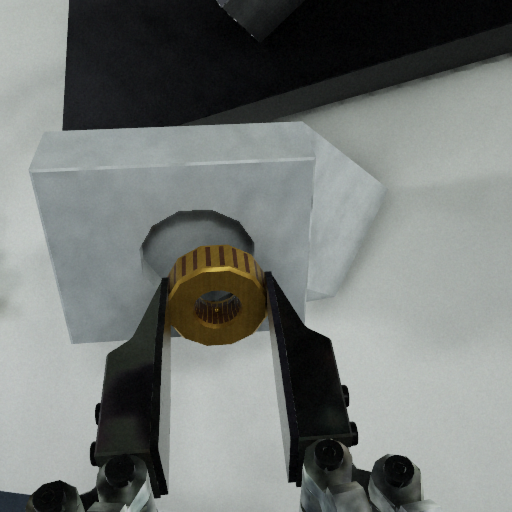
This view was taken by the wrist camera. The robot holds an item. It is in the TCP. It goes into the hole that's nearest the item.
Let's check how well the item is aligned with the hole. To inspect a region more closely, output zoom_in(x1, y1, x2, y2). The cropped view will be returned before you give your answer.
zoom_in(10, 90, 310, 390)
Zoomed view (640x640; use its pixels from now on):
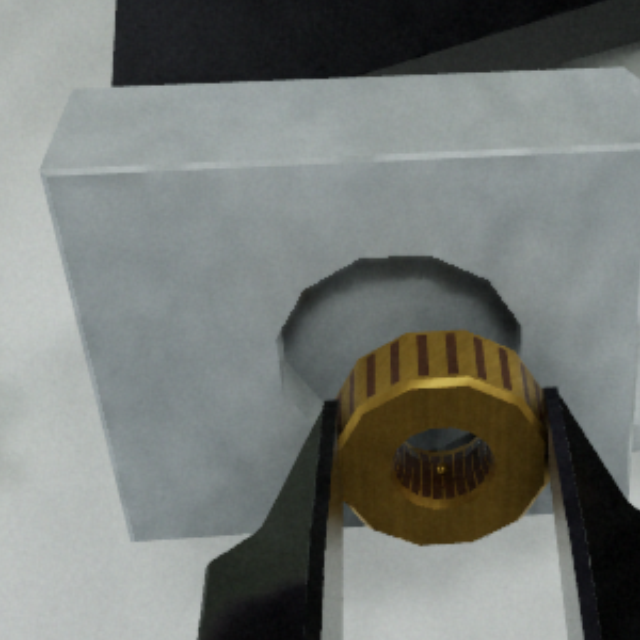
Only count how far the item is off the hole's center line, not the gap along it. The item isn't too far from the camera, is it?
Yes, it is.
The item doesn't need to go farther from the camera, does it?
No, it doesn't.
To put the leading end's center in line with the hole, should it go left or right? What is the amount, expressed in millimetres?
Left, 4.8 mm
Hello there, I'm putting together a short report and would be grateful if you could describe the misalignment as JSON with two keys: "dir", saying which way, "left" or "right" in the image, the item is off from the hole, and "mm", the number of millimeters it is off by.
{"dir": "right", "mm": 4.8}
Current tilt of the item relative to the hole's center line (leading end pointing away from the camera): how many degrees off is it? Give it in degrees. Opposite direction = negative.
1.2
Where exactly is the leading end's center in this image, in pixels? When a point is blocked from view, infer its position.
(439, 412)
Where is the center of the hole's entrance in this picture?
(401, 359)
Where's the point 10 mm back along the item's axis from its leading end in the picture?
(442, 459)
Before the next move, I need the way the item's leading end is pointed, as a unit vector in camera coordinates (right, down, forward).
[-0.09, -0.57, 0.81]
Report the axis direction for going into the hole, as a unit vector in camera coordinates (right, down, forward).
[-0.10, -0.59, 0.80]
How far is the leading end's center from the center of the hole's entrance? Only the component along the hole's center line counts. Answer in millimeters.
5.0 mm
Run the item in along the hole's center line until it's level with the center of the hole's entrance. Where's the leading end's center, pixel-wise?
(437, 390)
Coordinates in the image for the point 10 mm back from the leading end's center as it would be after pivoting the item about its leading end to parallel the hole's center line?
(442, 460)
